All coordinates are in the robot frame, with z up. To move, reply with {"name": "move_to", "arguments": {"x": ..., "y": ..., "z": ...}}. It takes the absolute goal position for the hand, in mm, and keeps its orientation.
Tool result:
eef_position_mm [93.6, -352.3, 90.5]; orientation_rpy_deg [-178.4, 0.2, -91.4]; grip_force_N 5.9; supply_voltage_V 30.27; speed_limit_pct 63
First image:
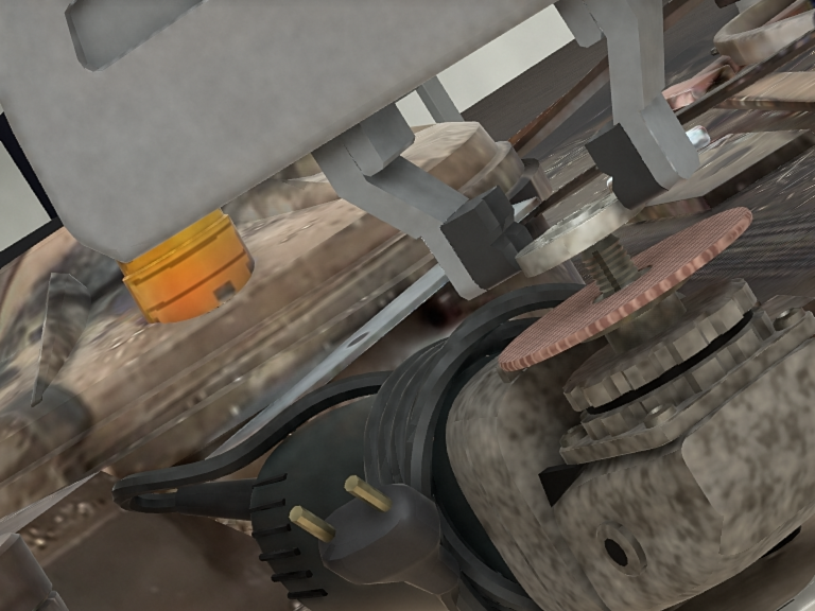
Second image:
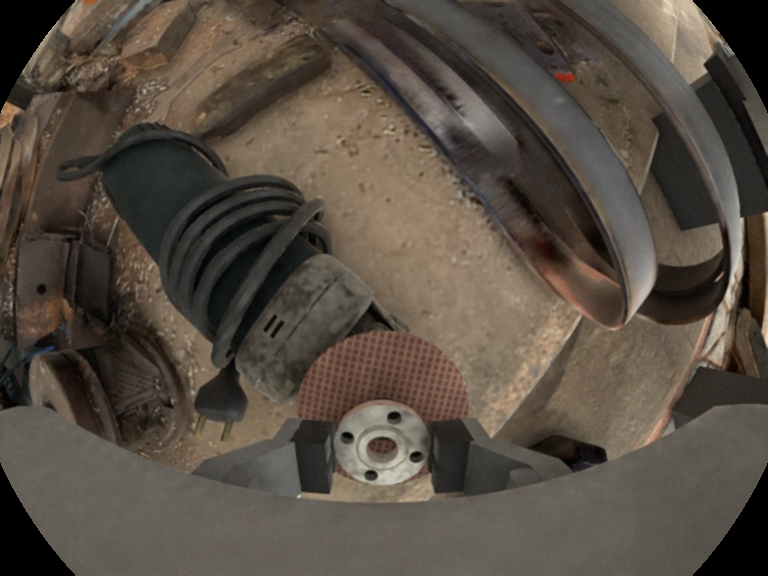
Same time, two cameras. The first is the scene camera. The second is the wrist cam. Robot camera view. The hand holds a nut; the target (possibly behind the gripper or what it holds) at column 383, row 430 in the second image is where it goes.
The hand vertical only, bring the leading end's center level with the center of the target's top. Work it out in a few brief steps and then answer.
Now at [93.6, -352.3, 90.5]
Move by [0.0, 0.0, -1.6]
x: 93.6 + 0.0 = 93.6
y: -352.3 + 0.0 = -352.3
z: 90.5 - 1.6 = 88.9
So: {"name": "move_to", "arguments": {"x": 93.6, "y": -352.3, "z": 88.9}}

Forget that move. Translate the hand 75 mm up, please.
{"name": "move_to", "arguments": {"x": 93.6, "y": -352.3, "z": 165.5}}
